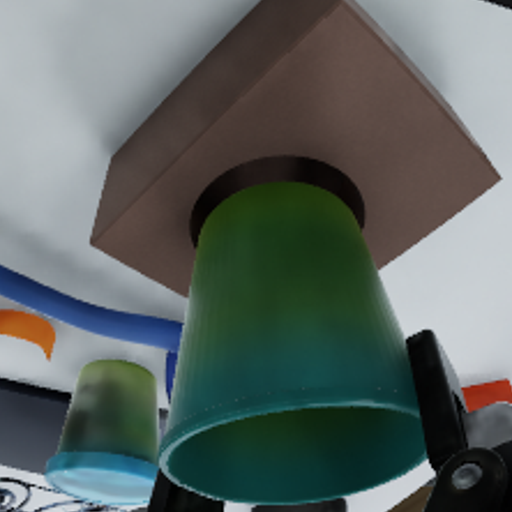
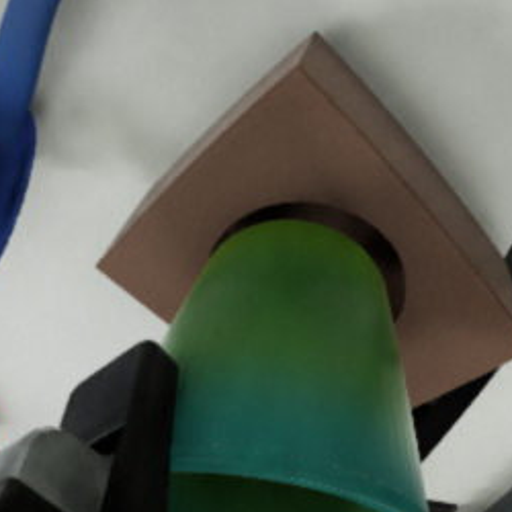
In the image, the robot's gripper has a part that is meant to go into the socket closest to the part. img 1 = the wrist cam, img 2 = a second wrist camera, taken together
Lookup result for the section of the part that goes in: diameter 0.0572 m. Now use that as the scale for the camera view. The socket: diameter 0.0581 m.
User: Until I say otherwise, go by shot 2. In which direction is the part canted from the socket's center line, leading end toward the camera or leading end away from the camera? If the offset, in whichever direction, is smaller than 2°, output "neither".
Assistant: neither

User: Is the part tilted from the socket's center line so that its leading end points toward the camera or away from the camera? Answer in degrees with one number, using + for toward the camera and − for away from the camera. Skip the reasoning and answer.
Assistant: -1
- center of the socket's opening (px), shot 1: (278, 228)
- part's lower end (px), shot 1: (279, 241)
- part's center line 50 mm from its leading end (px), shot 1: (293, 372)
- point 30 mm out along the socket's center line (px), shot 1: (289, 299)
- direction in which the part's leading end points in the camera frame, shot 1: [-0.04, -0.58, 0.81]
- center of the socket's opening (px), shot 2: (305, 290)
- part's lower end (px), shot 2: (293, 296)
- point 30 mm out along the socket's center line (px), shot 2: (293, 368)
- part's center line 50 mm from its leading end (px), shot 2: (270, 443)
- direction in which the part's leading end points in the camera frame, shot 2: [0.08, -0.64, 0.77]
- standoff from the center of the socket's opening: 3.2 mm
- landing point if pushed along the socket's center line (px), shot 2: (295, 289)
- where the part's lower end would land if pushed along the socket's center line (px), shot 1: (278, 234)

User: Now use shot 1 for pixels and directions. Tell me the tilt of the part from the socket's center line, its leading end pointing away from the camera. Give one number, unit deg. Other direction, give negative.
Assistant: 1
